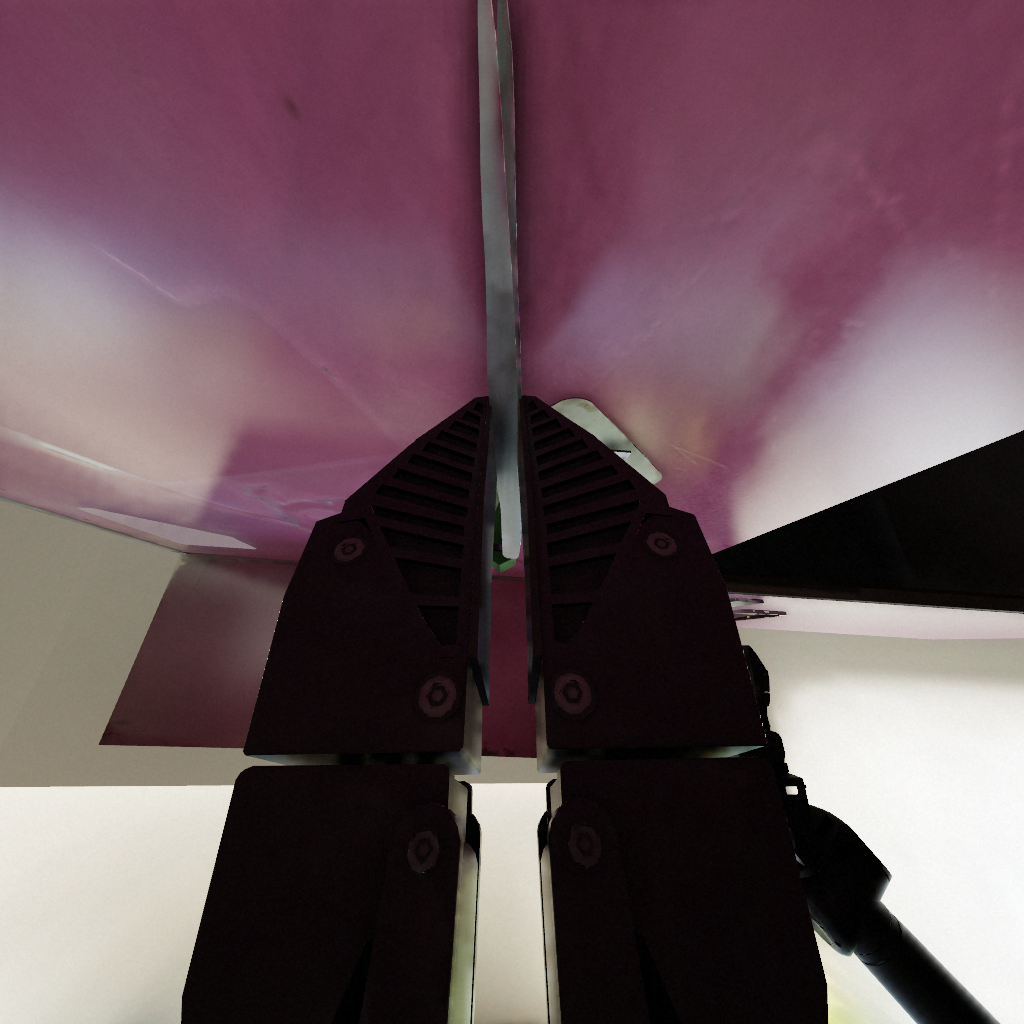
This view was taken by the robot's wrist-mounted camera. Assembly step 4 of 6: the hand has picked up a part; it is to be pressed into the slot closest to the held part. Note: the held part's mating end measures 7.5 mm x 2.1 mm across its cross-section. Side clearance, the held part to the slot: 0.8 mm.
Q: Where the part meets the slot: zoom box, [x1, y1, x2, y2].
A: [450, 490, 550, 590]
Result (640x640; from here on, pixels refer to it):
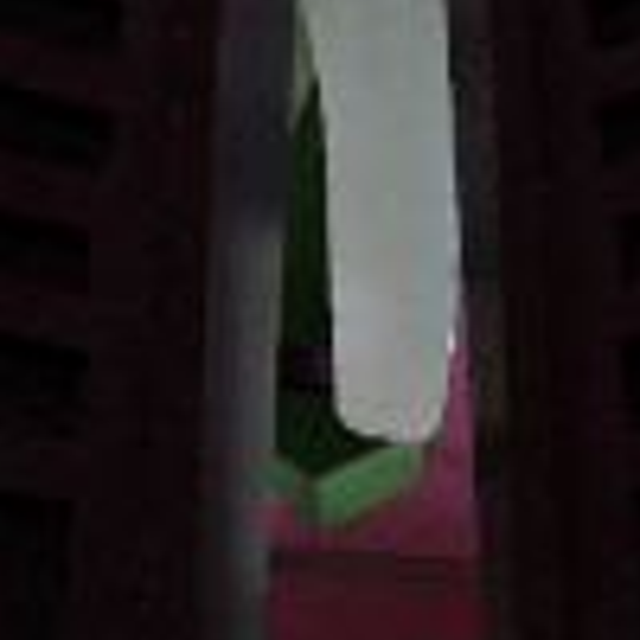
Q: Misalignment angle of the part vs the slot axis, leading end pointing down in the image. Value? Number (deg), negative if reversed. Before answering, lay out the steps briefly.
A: Leading end at x=390, y=426
30 mm back along its center line: x=384, y=168
If it were straight, that would be at x=385, y=290
The difference has a component of 128.3 px up in the image
At about 16.74 px/mm, that's 128.3 / 16.74 = 7.7 mm
Its tail end leans asin(7.7 / 30) = 15° that way, so its leading end points down in the image
So: 15
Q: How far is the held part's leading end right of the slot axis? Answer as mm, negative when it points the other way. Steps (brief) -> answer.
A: Leading end at x=390, y=426, slot at x=322, y=368
Gap along the axis ≈ 9.6 mm
Pushed straight in, it lands at x=392, y=459
Its miss has a component of 69.9 px right
Scale that way ≈ 13.67 px/mm
Offset = 69.9 / 13.67 = 5.1 mm
So: 5.1
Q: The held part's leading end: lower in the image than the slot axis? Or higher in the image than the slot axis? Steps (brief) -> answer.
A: Leading end at x=390, y=426, slot at x=322, y=368
Gap along the axis ≈ 9.6 mm
Pushed straight in, it lands at x=392, y=459
Its miss has a component of 91.3 px down in the image
Scale that way ≈ 13.33 px/mm
Offset = 91.3 / 13.33 = 6.8 mm
So: Lower
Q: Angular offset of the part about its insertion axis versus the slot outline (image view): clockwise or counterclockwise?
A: clockwise
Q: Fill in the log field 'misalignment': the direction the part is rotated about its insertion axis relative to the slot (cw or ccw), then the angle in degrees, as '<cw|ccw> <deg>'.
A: cw 6
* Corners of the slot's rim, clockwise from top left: x=263, y=341, x=385, y=346, x=382, y=394, x=260, y=389
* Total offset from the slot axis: 8.5 mm
